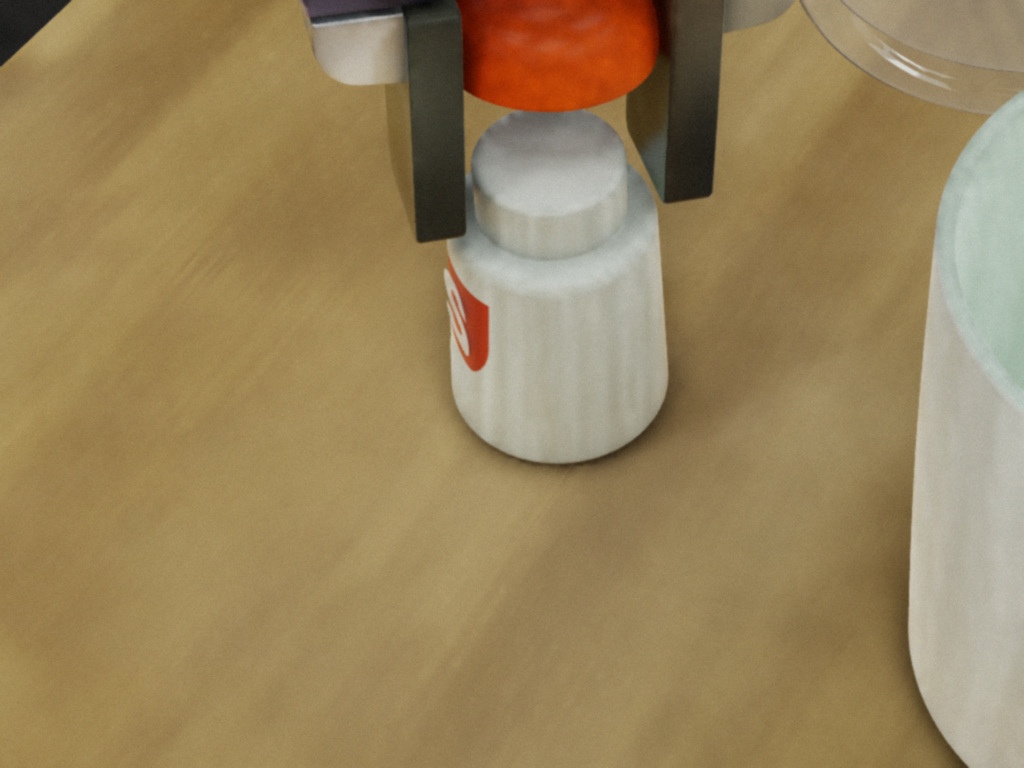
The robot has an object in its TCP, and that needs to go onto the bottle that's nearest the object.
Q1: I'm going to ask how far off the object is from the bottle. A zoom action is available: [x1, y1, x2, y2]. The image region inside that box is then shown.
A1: [400, 0, 700, 300]
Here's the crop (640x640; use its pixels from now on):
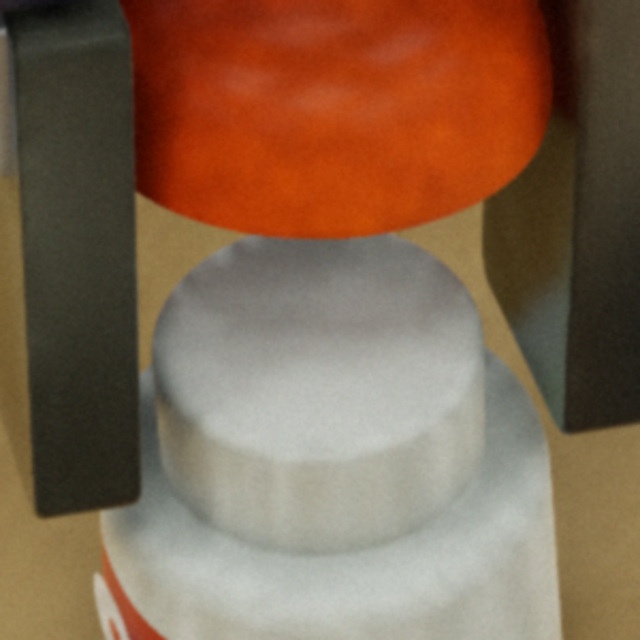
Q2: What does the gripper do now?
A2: Tilt the object's top 2 deg left and 9 deg closer to the camera, pivoting on its bottom. Move the object 1 mm left and 5 mm closer to the camera. Then push it straight on.
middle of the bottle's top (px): (316, 333)
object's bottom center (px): (317, 112)
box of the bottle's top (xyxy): [152, 218, 480, 453]
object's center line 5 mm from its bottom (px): (317, 45)
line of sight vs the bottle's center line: 45 deg
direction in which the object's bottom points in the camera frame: [0.01, 0.74, 0.67]
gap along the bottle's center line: 15 mm
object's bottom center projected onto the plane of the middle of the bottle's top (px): (326, 281)
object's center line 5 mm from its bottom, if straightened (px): (315, 53)
